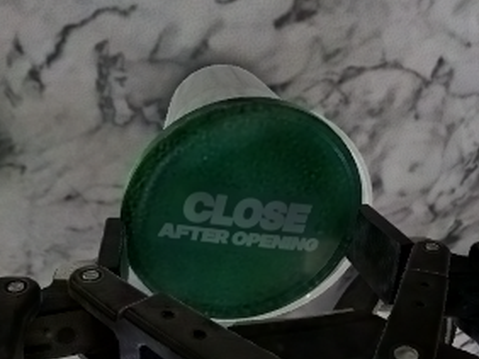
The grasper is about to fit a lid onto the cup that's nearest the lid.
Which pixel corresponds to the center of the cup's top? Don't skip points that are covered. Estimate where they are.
(251, 230)
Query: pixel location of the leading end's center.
(243, 216)
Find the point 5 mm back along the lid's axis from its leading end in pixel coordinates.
(245, 223)
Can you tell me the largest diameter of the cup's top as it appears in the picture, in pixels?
259
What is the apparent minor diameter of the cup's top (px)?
213
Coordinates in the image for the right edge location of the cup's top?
(374, 192)
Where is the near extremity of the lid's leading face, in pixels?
(211, 102)
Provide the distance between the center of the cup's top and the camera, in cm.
17.1 cm
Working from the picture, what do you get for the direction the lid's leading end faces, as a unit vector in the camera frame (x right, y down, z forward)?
[0.01, -0.32, 0.95]
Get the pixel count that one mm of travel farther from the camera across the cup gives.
2.2
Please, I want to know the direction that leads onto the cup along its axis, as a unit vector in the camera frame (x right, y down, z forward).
[0.06, -0.36, 0.93]
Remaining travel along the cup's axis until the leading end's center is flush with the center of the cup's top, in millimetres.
3.4 mm
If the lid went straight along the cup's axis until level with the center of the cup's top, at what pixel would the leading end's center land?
(241, 210)
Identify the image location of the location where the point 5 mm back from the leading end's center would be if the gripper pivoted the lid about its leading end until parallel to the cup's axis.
(245, 223)
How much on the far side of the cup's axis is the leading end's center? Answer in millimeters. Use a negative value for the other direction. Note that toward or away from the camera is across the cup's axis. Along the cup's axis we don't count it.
-9.3
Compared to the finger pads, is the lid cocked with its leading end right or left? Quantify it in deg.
0.3 degrees right
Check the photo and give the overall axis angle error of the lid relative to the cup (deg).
3.7
